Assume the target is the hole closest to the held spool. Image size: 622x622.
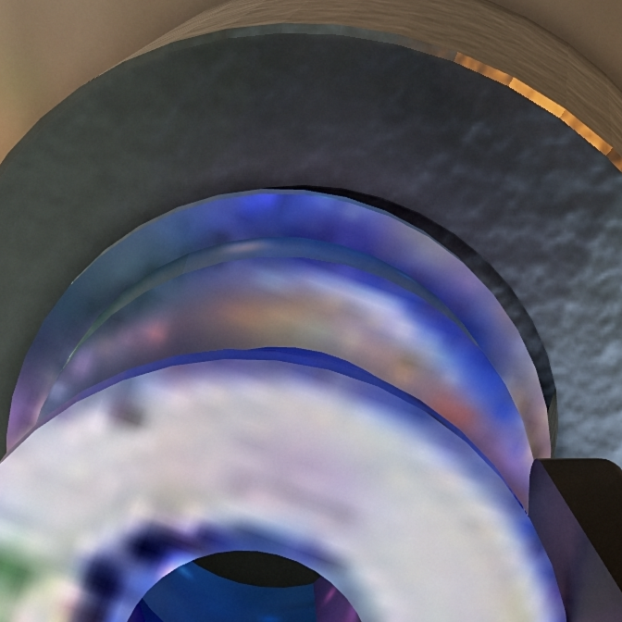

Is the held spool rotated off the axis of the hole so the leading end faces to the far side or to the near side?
far side

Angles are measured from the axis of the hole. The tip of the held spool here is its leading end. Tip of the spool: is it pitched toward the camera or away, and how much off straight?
Away, 16°

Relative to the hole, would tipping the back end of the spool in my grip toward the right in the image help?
No

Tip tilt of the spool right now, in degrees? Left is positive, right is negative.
+7°

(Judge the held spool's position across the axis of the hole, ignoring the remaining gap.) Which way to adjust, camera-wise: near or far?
Far.

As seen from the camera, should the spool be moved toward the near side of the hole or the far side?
far

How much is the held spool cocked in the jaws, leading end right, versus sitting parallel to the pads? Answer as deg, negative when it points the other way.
1

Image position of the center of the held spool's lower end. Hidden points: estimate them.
(266, 472)

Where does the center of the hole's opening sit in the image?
(307, 428)

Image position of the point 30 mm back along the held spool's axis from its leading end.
(263, 591)

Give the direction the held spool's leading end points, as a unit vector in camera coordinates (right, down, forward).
[0.04, -0.14, 0.99]

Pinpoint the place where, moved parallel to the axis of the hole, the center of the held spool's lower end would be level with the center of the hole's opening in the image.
(304, 389)
